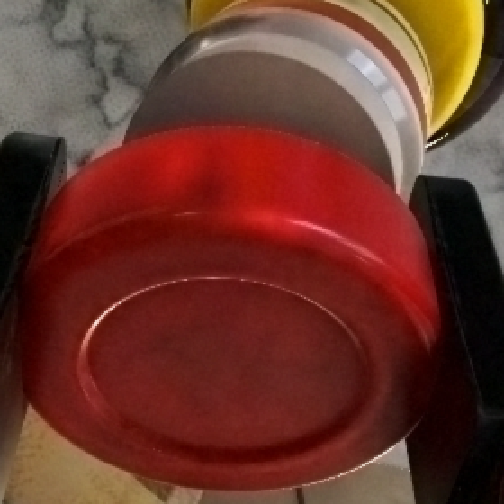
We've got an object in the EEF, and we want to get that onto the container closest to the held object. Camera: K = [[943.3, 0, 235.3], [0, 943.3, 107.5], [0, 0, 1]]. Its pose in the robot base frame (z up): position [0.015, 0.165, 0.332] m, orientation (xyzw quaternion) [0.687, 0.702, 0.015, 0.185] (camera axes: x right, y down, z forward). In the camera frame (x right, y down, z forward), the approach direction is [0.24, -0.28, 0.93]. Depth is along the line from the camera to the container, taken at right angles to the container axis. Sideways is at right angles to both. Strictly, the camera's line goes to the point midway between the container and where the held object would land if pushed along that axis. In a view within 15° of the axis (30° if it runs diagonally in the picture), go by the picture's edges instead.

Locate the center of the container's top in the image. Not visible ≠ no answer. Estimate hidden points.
[252, 188]

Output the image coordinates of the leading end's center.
[230, 278]

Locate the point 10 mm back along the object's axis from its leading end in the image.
[225, 350]

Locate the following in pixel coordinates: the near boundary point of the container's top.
[321, 69]

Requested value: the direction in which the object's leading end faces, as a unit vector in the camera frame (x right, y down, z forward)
[0.05, -0.61, 0.79]

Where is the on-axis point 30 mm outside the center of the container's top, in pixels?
[191, 285]

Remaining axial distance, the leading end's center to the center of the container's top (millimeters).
27 mm

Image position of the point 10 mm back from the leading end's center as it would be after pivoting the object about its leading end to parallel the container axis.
[206, 321]

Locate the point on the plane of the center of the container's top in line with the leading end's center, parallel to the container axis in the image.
[278, 190]

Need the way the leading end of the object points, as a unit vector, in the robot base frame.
[-0.36, -0.17, -0.92]

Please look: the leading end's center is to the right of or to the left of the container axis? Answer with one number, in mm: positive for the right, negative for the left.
3

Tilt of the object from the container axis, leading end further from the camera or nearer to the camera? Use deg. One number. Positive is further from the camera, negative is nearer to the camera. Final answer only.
-14

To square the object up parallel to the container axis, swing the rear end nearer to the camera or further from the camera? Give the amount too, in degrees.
14° nearer

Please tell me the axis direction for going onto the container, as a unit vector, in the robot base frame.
[0.00, 0.00, -1.00]

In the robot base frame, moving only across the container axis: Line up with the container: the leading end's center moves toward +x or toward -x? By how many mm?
0 mm

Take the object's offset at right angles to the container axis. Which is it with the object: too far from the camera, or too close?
Too close to the camera, 2 mm.
